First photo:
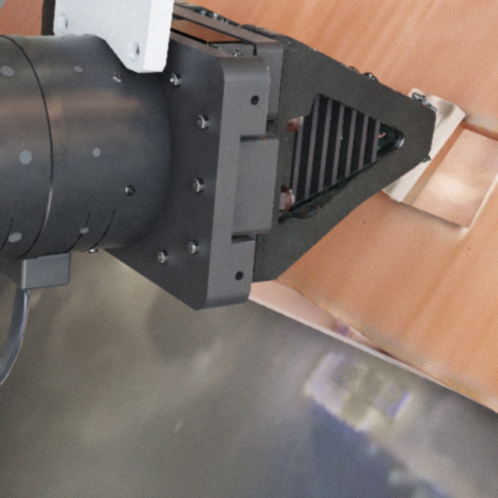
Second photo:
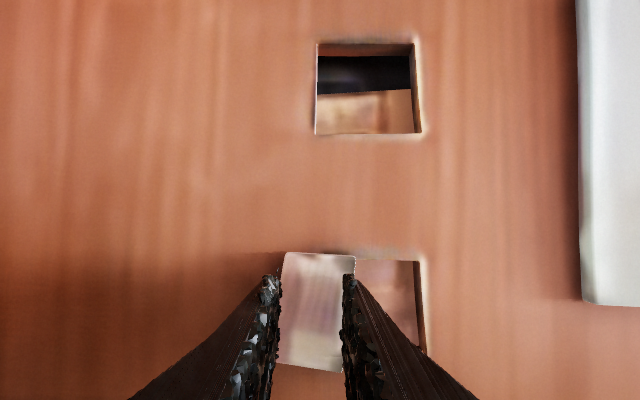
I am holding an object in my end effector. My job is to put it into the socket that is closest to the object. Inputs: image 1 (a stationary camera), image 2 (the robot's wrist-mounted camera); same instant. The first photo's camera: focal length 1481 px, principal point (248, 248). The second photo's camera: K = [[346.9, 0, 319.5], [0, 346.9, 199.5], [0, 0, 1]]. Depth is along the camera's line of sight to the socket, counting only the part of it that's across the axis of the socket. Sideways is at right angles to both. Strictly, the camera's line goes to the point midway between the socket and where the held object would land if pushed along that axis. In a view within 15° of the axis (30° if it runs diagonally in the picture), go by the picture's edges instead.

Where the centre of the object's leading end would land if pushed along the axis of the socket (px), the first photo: (419, 152)

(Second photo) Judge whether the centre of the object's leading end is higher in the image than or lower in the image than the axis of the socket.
Higher
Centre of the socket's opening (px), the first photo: (453, 168)
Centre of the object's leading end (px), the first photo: (413, 147)
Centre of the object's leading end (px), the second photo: (311, 305)
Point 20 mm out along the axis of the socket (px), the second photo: (376, 325)
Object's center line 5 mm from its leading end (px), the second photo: (311, 308)
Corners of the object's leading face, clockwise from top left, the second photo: (283, 246), (354, 255), (341, 365), (268, 355)
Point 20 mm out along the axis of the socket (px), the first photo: (413, 136)
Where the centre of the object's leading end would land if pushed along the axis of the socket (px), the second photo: (312, 302)
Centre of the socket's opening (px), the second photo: (367, 306)

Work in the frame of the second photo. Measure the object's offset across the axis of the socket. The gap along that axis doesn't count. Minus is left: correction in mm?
18 mm

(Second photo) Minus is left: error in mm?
-18 mm
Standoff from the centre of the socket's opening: 3 mm

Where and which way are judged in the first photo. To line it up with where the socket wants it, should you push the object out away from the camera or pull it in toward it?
Pull in
